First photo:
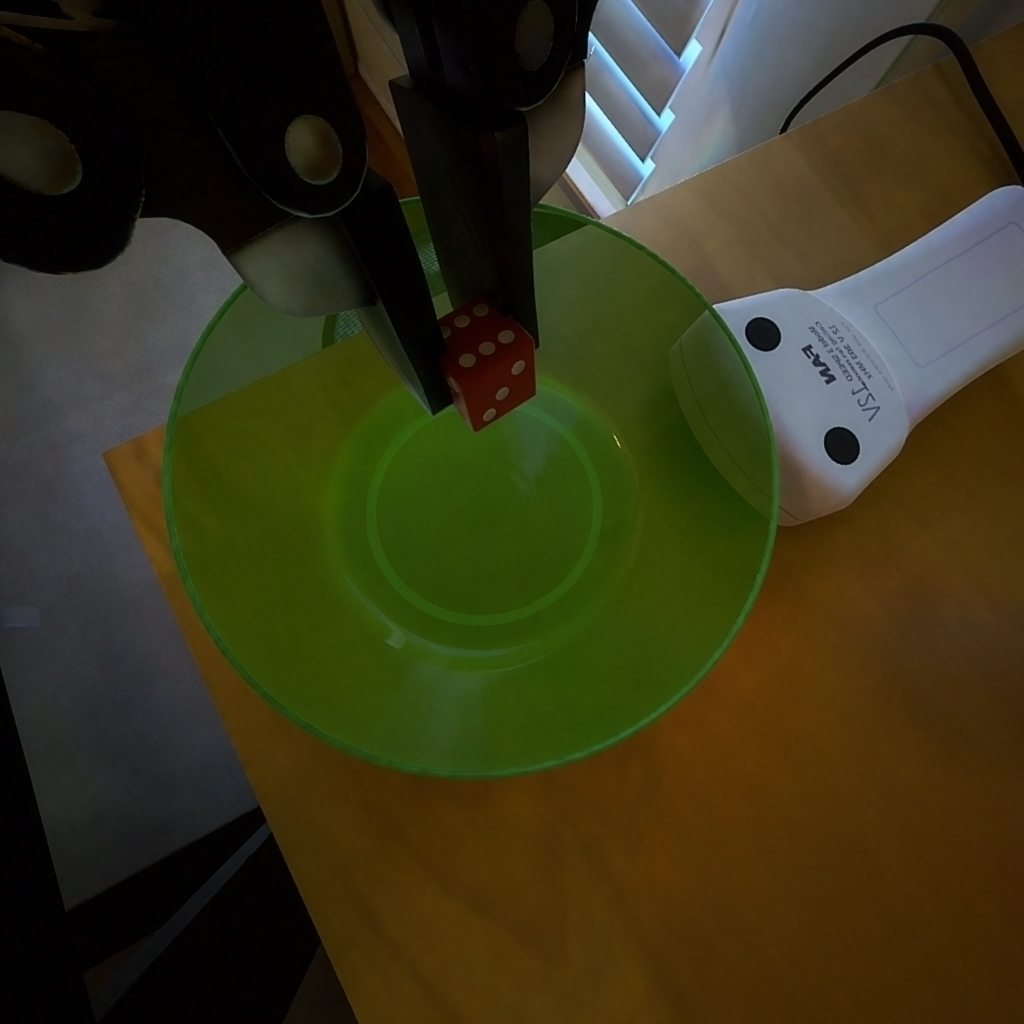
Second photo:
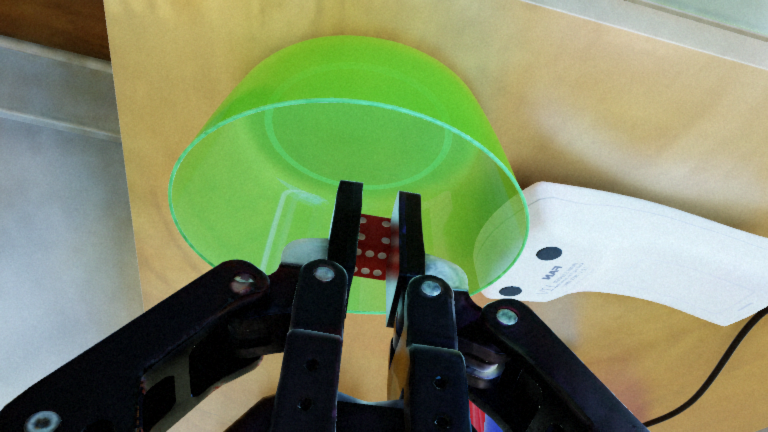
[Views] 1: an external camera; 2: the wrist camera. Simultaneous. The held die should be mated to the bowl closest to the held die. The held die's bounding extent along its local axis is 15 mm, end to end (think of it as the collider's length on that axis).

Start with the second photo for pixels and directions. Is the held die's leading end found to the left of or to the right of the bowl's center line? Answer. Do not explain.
right

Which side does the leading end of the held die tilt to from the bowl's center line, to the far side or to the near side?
far side

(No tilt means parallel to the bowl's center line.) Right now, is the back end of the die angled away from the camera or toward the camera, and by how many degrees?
Toward the camera, 14 degrees

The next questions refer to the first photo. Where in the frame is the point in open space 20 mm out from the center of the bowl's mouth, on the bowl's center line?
[482, 396]

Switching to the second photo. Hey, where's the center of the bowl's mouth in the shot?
[349, 232]

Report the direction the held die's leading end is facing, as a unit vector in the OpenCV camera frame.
[0.02, -0.65, 0.76]

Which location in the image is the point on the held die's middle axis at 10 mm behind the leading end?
[368, 252]

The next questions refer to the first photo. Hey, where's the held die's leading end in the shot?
[486, 390]

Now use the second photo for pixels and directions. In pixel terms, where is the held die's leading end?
[369, 230]

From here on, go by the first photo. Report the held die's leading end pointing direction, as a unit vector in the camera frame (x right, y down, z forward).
[0.08, 0.38, 0.92]

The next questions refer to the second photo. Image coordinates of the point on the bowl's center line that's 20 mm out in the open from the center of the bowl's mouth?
[343, 284]

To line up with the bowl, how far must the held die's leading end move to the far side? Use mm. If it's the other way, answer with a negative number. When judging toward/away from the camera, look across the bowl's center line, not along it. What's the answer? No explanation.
+6.9

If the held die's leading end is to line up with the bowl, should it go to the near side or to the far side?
far side

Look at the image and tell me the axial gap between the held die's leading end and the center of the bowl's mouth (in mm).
3.3 mm

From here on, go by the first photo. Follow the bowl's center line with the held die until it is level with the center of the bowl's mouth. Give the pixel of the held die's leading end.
[486, 398]

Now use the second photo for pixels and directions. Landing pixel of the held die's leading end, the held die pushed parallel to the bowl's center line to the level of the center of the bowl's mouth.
[370, 222]

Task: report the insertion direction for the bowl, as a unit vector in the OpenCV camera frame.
[0.06, -0.81, 0.58]

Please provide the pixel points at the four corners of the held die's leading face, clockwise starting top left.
[351, 210], [396, 218], [386, 250], [343, 243]

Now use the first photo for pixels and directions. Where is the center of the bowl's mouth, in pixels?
[483, 443]
